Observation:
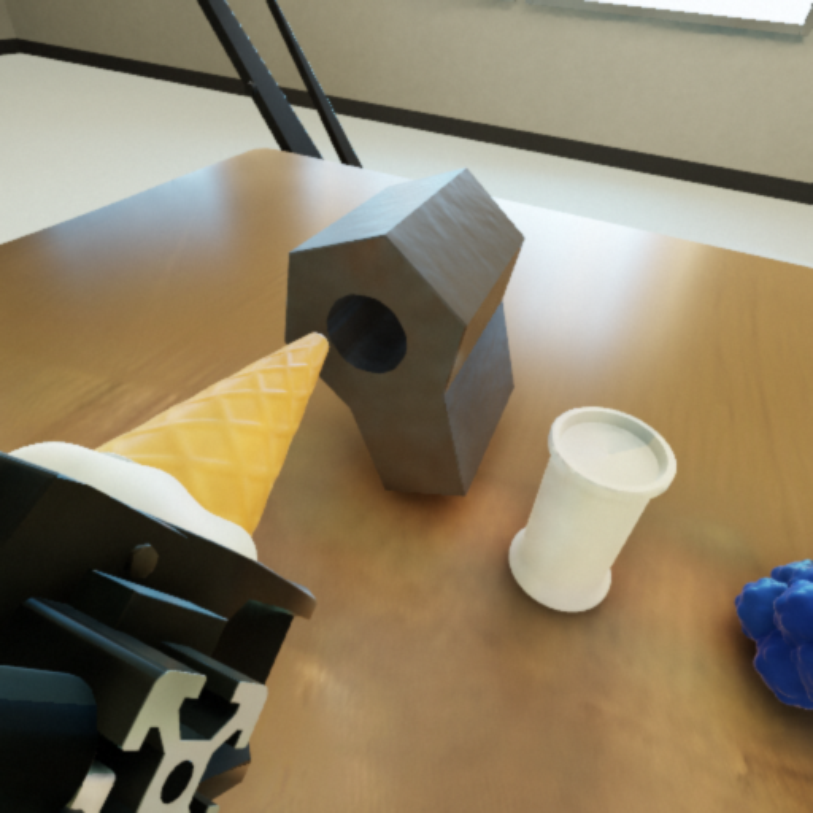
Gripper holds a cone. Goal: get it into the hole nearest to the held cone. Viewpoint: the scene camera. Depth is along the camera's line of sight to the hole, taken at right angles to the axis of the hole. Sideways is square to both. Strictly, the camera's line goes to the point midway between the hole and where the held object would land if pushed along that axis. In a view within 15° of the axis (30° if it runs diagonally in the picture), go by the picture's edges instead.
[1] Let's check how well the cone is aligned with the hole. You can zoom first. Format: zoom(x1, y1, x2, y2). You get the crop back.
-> zoom(90, 160, 520, 590)
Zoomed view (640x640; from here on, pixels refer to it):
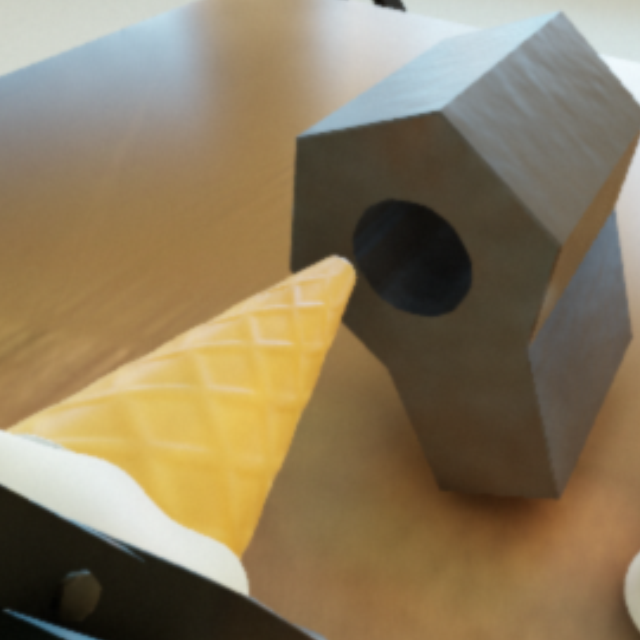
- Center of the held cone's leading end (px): (344, 266)
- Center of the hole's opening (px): (411, 260)
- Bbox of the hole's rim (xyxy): [352, 199, 471, 316]
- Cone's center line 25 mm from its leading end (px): (252, 369)
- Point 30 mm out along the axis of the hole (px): (321, 357)
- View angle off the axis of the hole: 41 degrees
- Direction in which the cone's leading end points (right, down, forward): [0.37, -0.62, 0.69]
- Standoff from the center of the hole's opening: 19 mm
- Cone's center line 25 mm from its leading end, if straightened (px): (247, 359)
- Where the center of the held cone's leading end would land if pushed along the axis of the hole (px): (399, 213)

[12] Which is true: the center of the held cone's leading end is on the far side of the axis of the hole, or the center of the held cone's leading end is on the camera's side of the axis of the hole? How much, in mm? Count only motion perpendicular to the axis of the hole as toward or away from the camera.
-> 6 mm to the camera's side

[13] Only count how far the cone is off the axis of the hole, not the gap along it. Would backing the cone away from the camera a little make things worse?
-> No

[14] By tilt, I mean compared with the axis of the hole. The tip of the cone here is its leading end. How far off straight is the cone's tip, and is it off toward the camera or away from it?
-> 2°, toward the camera

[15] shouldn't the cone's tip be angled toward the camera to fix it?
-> no

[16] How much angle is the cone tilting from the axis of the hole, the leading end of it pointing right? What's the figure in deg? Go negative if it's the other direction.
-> -3

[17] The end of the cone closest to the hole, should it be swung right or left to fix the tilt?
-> It should be swung right.
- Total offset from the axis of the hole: 9 mm
